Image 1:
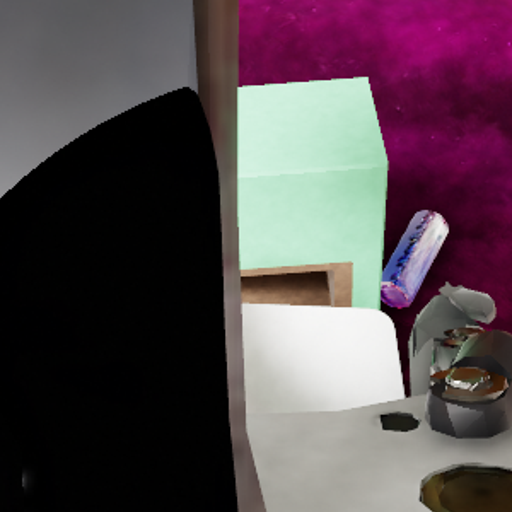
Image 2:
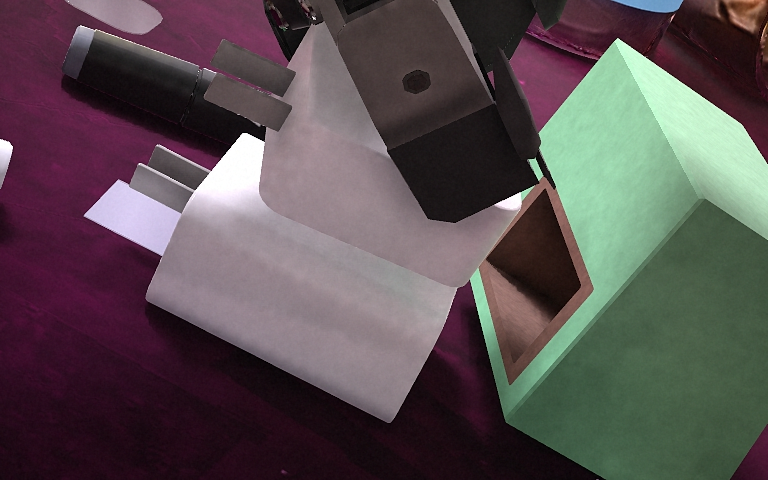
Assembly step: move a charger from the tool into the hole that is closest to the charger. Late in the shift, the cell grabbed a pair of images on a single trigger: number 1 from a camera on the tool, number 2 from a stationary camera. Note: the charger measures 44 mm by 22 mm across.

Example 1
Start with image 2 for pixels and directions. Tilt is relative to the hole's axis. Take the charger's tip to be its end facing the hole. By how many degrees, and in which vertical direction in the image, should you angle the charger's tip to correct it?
8° down

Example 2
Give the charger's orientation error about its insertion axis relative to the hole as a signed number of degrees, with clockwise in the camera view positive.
10°

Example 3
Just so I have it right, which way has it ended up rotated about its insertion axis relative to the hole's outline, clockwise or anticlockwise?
Clockwise

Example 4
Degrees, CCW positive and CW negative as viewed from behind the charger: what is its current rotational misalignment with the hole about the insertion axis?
-10°

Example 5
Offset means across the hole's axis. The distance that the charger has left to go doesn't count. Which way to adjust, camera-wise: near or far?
Far.

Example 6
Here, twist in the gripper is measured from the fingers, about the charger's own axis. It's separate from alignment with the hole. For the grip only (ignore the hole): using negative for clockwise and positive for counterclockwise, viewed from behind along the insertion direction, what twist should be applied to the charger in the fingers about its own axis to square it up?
11°

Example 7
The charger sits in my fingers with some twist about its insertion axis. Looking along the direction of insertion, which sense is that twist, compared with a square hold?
Clockwise

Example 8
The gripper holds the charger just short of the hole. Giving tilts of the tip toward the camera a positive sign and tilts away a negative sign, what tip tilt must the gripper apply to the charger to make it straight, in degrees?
-4°

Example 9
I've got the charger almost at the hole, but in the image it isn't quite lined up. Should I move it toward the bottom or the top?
bottom

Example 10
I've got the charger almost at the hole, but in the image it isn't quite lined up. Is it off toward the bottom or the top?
top

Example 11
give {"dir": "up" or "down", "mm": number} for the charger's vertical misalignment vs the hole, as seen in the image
{"dir": "up", "mm": 9.9}
